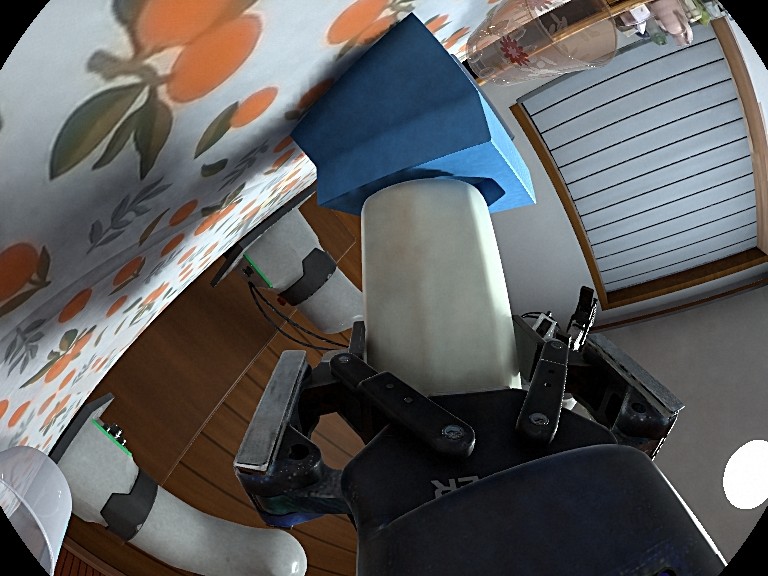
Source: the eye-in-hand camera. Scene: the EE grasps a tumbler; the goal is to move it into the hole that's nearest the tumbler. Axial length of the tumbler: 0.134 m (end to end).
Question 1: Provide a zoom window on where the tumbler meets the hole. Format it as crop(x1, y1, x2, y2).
crop(210, 140, 530, 460)
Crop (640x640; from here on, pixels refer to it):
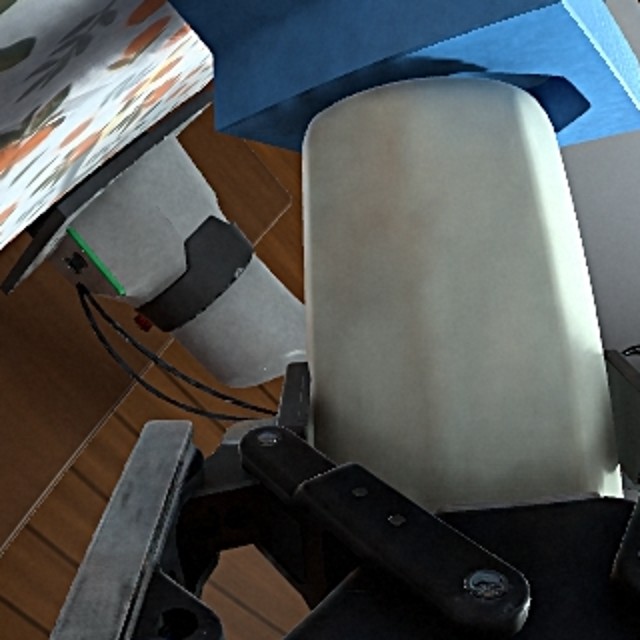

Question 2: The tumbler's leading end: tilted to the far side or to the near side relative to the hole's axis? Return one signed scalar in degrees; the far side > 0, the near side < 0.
0

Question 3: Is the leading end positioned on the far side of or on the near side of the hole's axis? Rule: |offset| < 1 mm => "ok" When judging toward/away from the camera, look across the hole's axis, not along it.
Near side

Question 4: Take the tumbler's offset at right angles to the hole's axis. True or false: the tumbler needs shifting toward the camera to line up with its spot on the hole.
False

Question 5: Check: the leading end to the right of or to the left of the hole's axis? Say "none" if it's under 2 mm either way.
Left

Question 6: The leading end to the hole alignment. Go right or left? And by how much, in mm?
13.6 mm right

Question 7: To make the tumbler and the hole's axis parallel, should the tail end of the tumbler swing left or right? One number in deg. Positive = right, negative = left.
0

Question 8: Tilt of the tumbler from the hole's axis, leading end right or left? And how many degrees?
0 degrees

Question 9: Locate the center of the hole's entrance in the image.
(470, 121)

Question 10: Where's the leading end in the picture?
(422, 121)

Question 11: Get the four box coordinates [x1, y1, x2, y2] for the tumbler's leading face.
[306, 72, 538, 156]

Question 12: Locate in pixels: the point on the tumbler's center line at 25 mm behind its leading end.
(434, 209)

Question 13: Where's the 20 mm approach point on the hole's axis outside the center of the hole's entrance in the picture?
(479, 186)

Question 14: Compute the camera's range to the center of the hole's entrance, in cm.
18.3 cm

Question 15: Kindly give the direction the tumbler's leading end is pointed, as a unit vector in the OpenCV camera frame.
[-0.10, -0.99, 0.07]

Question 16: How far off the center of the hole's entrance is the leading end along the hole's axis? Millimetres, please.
2.6 mm

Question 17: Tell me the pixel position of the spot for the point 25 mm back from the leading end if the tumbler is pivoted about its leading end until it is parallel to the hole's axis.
(433, 209)

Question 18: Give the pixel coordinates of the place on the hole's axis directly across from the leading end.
(471, 129)

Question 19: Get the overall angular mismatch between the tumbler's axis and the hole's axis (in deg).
1
